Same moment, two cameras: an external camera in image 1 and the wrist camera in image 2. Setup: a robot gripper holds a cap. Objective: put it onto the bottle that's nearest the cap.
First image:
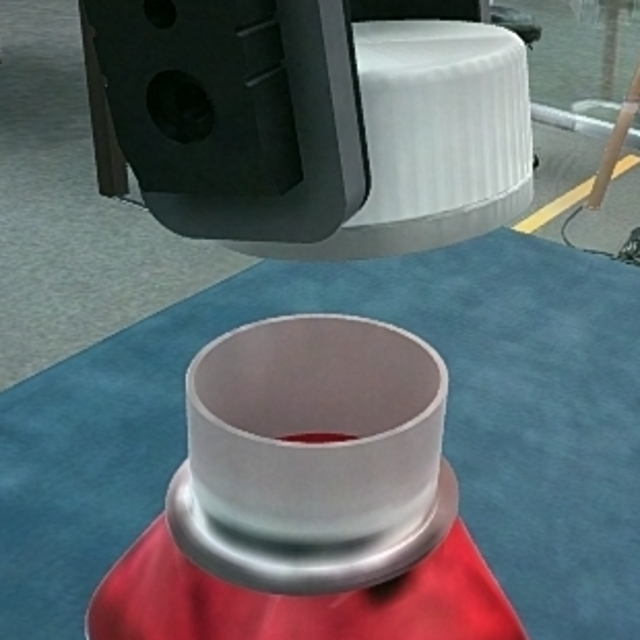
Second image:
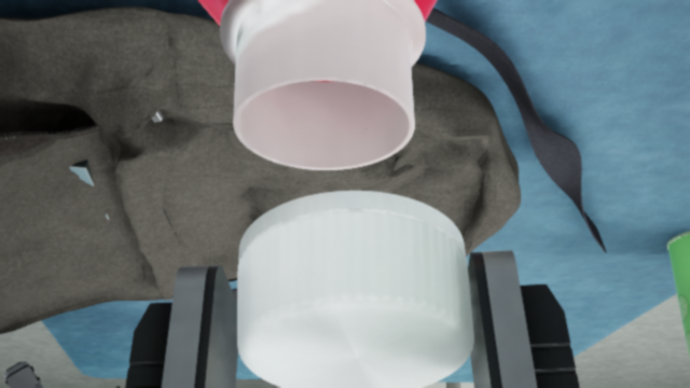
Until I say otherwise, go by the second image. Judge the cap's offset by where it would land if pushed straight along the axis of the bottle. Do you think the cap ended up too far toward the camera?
No

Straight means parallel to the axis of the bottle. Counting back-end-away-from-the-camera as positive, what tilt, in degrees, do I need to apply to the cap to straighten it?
10 degrees

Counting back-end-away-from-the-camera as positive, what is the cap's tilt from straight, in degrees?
-10 degrees

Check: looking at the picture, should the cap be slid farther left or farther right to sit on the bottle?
Farther left

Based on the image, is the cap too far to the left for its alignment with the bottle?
No
